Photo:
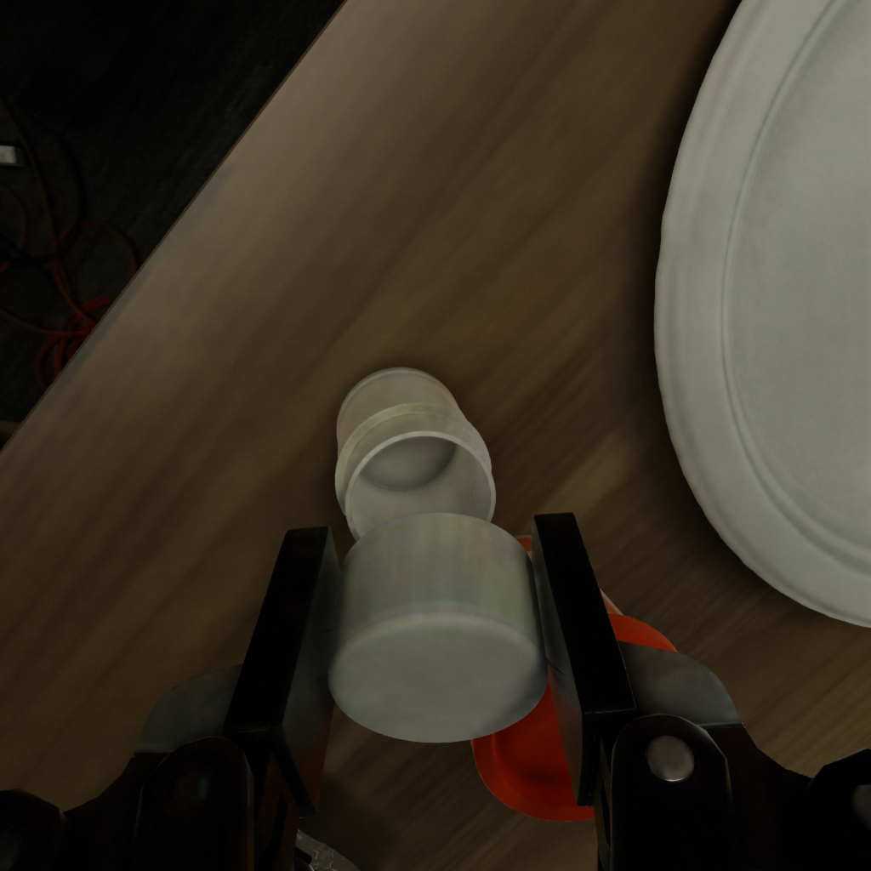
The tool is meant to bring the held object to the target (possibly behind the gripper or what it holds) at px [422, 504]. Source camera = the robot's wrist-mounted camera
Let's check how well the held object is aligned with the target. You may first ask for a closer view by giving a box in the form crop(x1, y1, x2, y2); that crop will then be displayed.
crop(210, 340, 620, 750)
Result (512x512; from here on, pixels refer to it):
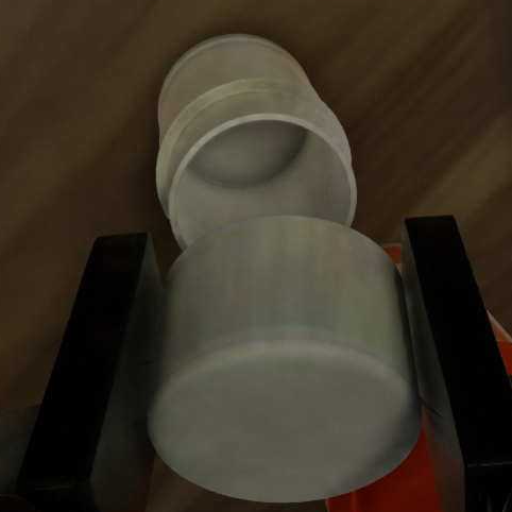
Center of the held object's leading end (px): (283,301)
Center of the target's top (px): (265,204)
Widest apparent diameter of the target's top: 191 px
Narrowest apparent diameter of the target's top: 172 px
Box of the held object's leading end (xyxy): [162, 214, 403, 374]
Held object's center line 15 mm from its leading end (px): (284,399)
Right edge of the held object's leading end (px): (404,284)
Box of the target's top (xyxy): [168, 113, 357, 289]
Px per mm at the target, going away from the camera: 5.8
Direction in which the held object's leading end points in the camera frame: [-0.01, -0.61, 0.79]
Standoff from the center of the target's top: 1.90 cm
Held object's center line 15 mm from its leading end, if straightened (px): (303,369)
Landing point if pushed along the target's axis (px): (264,236)
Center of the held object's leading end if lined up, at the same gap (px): (284,265)

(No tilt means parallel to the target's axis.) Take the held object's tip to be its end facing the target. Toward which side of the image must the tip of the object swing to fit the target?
Left

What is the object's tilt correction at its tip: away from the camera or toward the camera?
The tip needs 16° away from the camera.

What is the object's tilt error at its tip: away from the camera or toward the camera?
The tip is off by 16° toward the camera.

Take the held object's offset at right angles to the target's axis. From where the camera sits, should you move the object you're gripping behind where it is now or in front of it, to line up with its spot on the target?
In front

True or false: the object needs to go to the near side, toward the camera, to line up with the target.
True
